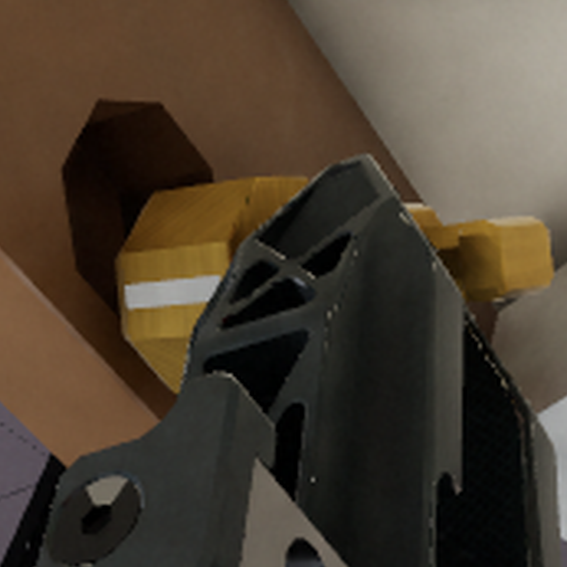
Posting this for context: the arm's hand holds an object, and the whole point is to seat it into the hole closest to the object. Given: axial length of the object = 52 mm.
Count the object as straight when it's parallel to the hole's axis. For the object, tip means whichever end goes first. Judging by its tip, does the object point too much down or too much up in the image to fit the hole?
up
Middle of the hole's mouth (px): (148, 216)
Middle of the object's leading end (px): (172, 291)
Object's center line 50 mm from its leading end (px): (515, 257)
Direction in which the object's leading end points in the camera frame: [-0.81, 0.10, 0.58]
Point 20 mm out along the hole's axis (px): (268, 187)
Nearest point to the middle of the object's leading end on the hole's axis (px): (160, 213)
